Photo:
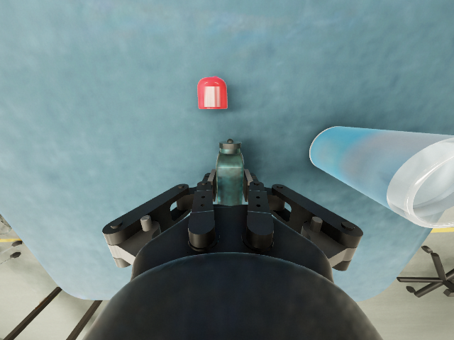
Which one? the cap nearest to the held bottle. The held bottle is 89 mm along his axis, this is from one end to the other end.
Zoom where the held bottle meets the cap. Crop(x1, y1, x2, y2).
crop(150, 100, 290, 240)
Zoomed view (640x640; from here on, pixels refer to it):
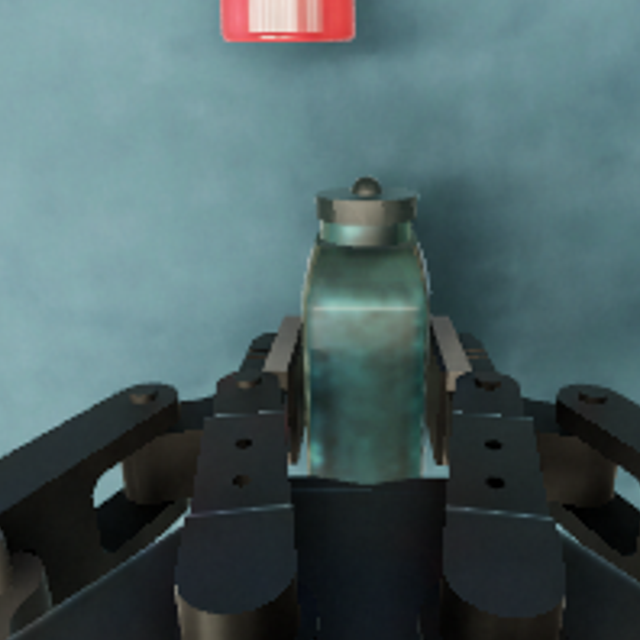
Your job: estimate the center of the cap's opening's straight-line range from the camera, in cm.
14.6 cm
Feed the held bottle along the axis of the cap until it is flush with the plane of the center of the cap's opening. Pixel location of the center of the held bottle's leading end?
(366, 40)
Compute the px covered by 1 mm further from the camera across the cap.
0.3
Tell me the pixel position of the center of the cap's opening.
(290, 40)
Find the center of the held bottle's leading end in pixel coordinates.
(366, 175)
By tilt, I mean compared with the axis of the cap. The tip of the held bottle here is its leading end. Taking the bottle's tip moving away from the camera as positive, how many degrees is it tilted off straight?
6°
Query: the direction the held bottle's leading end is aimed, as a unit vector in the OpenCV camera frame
[0.00, -0.94, -0.34]
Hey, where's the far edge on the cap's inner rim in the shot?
(292, 40)
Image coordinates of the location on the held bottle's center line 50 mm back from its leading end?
(366, 378)
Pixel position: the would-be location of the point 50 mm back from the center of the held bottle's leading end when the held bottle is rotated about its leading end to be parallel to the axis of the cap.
(367, 369)
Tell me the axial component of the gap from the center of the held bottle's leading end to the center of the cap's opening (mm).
28 mm
